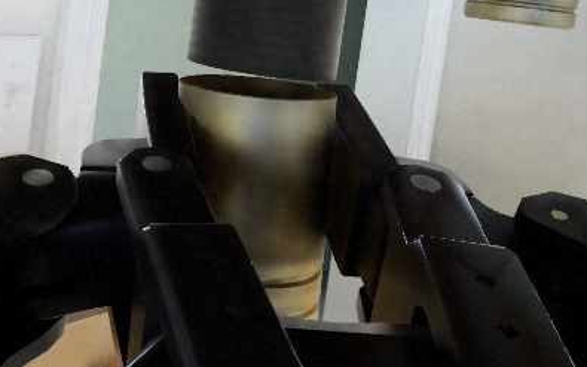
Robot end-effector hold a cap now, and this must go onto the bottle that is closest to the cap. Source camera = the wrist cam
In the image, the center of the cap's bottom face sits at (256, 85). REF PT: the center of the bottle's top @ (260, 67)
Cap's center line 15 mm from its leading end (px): (249, 162)
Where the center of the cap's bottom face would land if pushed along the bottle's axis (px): (259, 68)
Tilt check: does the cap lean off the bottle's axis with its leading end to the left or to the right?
Left
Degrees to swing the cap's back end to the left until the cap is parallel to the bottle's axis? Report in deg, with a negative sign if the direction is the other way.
+2
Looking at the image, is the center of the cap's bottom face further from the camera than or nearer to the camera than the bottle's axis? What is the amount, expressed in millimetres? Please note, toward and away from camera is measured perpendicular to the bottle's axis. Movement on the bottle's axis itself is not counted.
Can't tell exactly from this view: probably between 5 mm nearer and 8 mm further. A closer look or another angle would help.
